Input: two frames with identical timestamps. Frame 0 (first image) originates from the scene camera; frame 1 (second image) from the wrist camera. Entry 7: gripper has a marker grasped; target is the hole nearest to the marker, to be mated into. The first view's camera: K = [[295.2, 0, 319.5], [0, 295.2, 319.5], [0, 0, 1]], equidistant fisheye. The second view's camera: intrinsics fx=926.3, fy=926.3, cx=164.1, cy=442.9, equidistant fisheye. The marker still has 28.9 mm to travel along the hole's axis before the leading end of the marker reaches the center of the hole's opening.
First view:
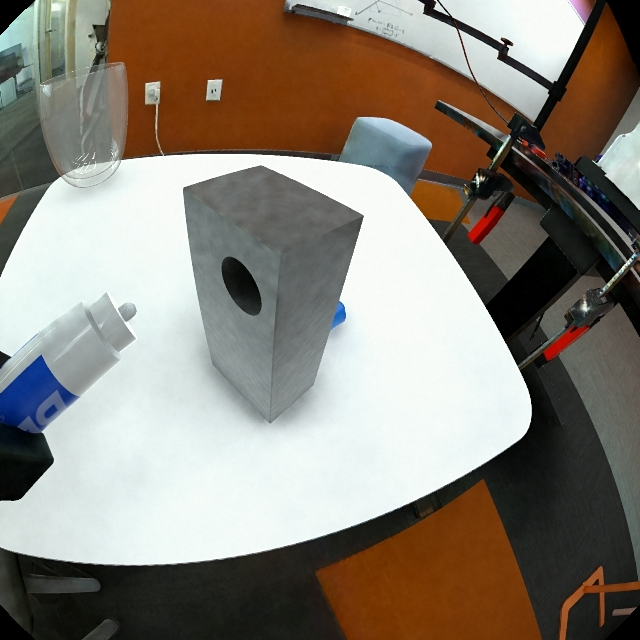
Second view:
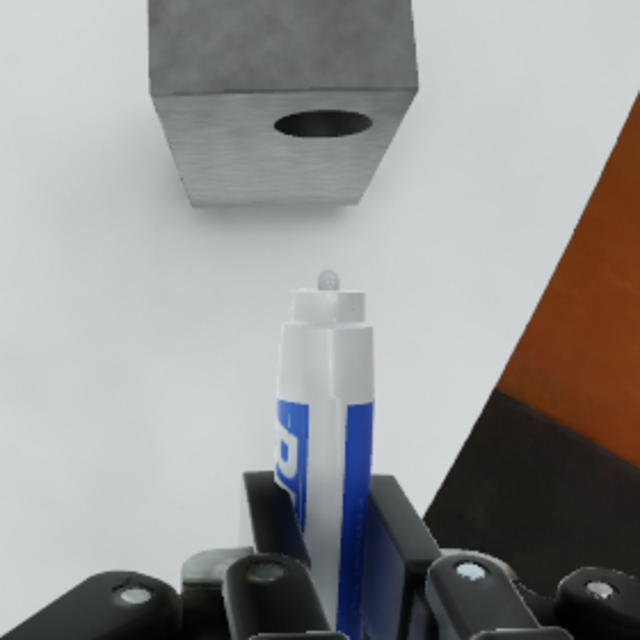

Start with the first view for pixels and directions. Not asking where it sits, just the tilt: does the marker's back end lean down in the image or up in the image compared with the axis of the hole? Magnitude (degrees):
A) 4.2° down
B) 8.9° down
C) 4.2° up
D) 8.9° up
A
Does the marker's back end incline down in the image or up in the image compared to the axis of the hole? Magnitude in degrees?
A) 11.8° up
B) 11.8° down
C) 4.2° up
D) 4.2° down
D
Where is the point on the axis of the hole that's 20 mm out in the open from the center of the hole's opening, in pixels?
(179, 322)
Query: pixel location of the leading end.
(135, 305)
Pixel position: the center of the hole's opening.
(240, 286)
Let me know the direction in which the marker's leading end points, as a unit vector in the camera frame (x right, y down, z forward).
[0.70, -0.56, 0.45]
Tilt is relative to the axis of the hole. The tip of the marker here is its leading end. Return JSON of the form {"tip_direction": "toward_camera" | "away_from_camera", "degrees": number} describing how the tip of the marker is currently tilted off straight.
{"tip_direction": "toward_camera", "degrees": 7.6}
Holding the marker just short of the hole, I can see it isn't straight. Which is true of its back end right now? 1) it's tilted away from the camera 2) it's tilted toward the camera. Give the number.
1
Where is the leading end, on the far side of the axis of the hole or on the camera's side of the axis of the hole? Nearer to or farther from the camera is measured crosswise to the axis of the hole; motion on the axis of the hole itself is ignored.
camera's side
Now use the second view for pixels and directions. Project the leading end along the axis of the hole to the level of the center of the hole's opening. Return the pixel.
(321, 106)
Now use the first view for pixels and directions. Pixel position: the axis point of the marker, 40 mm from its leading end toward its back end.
(12, 407)
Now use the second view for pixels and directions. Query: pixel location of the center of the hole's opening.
(323, 124)
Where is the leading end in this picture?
(328, 268)
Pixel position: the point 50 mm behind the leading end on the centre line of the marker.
(319, 552)
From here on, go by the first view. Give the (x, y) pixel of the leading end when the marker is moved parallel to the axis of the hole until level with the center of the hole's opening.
(236, 251)
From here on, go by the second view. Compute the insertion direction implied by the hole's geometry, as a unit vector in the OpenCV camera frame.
[-0.02, -1.00, -0.05]
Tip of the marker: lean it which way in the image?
Left
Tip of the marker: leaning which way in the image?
Right
